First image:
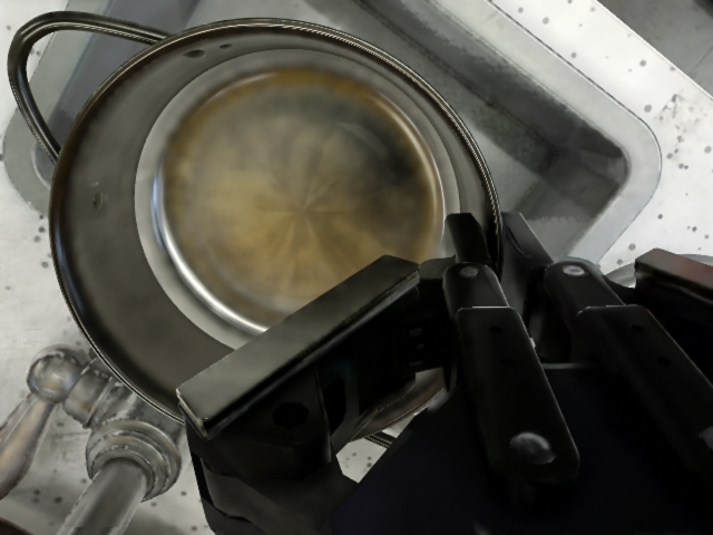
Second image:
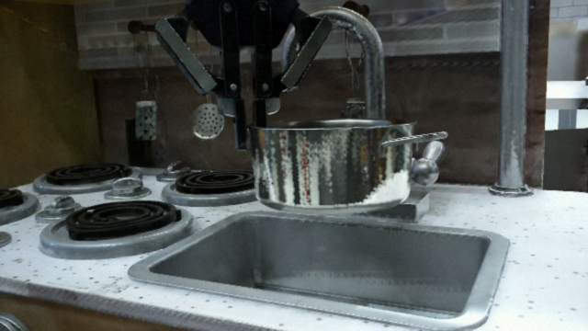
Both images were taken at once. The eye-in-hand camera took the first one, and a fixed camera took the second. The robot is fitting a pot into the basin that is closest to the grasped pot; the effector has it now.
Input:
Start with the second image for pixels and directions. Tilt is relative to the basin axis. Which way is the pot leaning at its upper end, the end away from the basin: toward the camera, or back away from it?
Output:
Back away from it
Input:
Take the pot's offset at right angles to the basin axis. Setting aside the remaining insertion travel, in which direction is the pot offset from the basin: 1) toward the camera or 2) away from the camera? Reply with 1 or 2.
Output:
2
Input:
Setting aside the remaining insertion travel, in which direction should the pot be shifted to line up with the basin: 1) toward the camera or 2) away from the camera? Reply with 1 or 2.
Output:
1
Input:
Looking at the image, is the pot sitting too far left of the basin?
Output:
No
